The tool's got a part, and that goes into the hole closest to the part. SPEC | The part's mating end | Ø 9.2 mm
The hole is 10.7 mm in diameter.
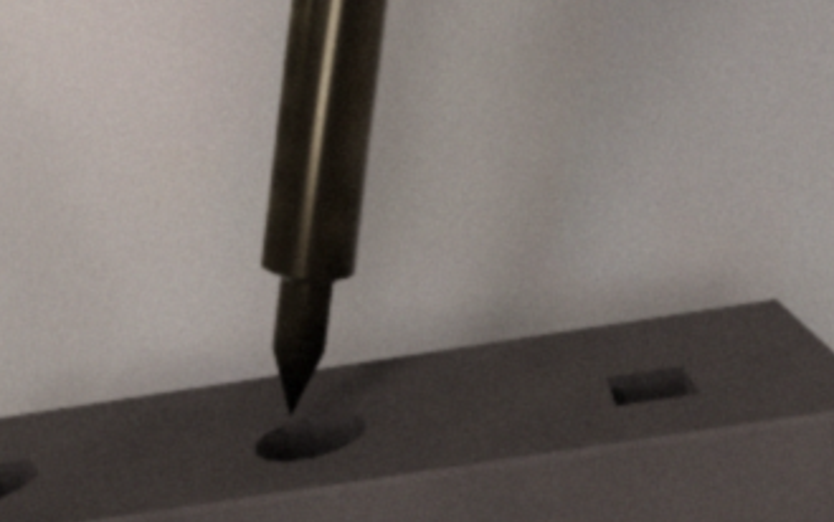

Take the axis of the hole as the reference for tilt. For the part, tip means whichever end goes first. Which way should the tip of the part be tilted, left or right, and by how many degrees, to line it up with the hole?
Right, 17 degrees
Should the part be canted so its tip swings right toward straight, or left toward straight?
Right
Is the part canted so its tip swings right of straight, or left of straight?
Left
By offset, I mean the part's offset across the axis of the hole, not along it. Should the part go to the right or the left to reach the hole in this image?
The right
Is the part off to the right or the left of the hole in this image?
The left
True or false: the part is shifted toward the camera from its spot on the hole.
False
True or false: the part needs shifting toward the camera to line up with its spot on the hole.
True
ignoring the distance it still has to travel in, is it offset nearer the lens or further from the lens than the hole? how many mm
further from the lens, 5.2 mm
